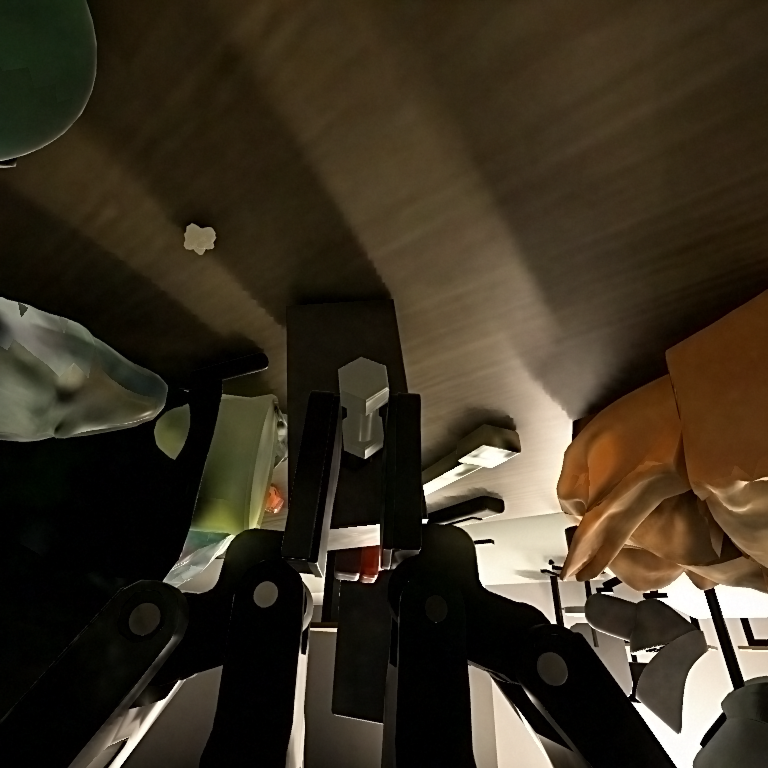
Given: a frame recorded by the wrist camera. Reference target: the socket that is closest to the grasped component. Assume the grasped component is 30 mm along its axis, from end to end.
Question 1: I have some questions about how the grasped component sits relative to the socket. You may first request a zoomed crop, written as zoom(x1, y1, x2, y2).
zoom(280, 330, 450, 500)
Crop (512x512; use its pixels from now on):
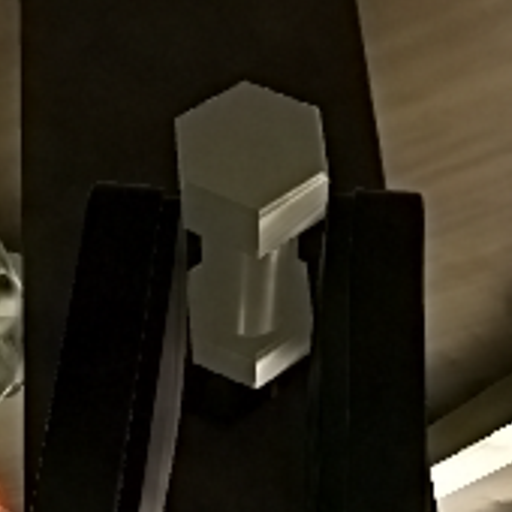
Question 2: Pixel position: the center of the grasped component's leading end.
(249, 329)
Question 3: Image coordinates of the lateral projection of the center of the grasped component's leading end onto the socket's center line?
(216, 295)
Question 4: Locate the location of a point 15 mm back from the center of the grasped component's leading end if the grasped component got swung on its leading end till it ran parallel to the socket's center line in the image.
(248, 253)
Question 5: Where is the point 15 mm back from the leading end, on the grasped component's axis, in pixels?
(250, 246)
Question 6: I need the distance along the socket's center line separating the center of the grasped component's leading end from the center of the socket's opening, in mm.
17.5
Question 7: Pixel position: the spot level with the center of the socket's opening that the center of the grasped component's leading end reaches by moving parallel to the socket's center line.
(249, 398)
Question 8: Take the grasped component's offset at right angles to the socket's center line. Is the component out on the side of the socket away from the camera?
No
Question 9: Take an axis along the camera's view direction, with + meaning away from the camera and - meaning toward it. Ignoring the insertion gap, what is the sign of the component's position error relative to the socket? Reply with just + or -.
-
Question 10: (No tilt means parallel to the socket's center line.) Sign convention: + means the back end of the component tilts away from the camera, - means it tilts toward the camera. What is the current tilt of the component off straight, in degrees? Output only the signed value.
+2
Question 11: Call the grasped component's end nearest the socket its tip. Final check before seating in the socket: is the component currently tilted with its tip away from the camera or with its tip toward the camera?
It is tilted with its tip 2° toward the camera.
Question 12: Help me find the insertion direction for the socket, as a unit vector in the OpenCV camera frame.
[-0.04, 0.50, 0.87]
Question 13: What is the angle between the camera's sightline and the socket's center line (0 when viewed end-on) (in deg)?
21
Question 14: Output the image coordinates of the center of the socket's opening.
(220, 368)
